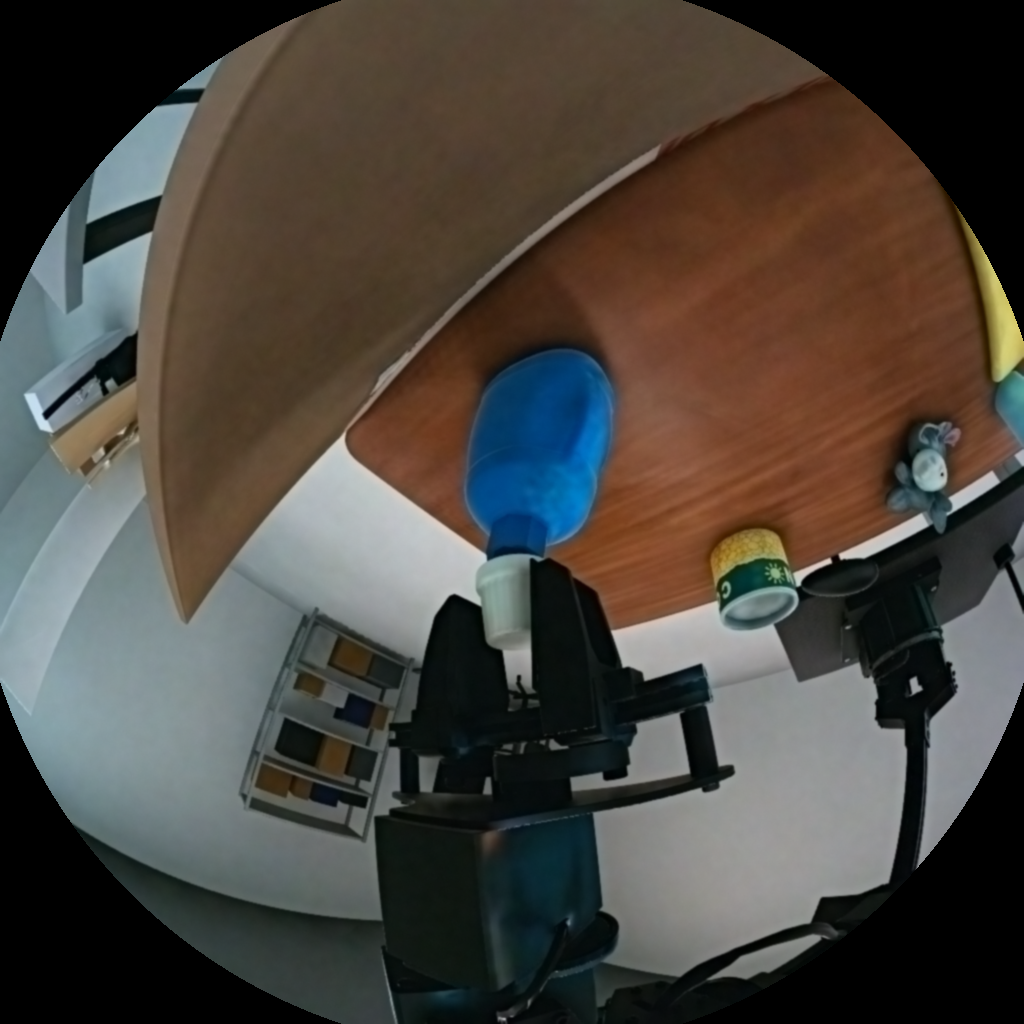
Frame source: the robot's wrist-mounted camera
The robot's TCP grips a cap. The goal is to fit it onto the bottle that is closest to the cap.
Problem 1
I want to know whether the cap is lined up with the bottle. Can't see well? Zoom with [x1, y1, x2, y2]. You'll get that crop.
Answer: [420, 510, 560, 650]
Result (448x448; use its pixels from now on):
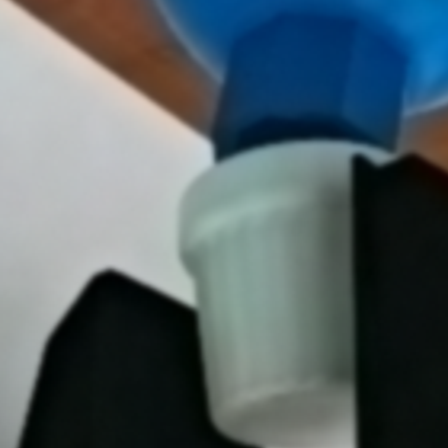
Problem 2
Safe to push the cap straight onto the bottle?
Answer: Not yet. Swing the cap's tail end 13 degrees to the left and 2 degrees toward the viewer, pivoting on its leading end. Then slide it straight on.
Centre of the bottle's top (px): [303, 166]
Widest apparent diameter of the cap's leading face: 252 px
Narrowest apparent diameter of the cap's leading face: 120 px
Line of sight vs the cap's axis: 61 degrees
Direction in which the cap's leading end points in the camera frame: [-0.07, -0.78, 0.62]
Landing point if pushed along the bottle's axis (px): [309, 168]
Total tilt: 14 degrees
